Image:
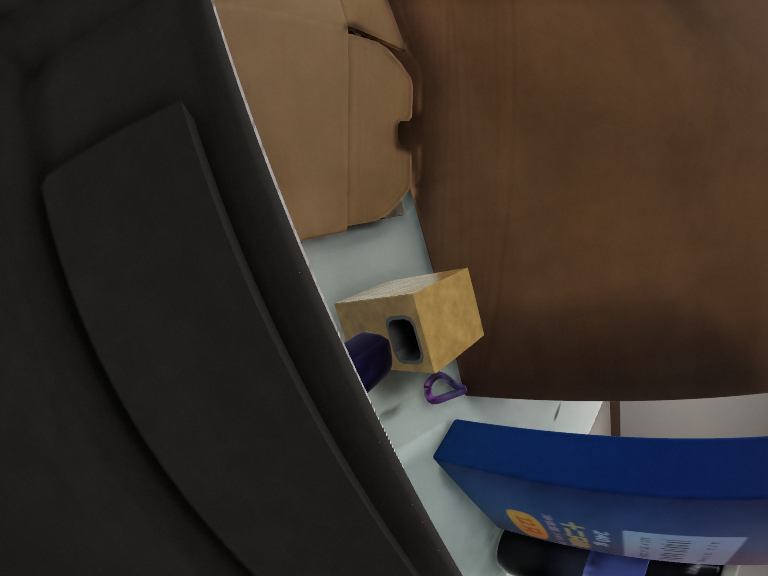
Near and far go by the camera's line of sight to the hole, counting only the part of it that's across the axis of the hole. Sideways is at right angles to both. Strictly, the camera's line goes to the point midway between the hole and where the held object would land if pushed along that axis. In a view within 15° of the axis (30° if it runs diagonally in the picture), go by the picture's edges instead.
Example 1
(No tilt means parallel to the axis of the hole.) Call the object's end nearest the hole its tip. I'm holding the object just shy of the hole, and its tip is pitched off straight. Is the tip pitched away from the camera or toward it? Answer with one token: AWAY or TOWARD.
AWAY

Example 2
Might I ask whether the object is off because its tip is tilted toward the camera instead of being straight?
No

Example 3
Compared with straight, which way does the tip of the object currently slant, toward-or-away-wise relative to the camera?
Away from the camera

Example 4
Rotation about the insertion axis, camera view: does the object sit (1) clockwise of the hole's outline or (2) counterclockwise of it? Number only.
1

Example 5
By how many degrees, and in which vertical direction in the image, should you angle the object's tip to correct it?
7.5° down

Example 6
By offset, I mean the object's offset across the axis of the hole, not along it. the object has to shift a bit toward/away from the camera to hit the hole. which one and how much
away, 11.5 mm

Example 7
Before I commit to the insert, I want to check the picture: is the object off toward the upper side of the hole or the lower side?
It's off toward the upper side in the picture.

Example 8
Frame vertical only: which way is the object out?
Toward the top
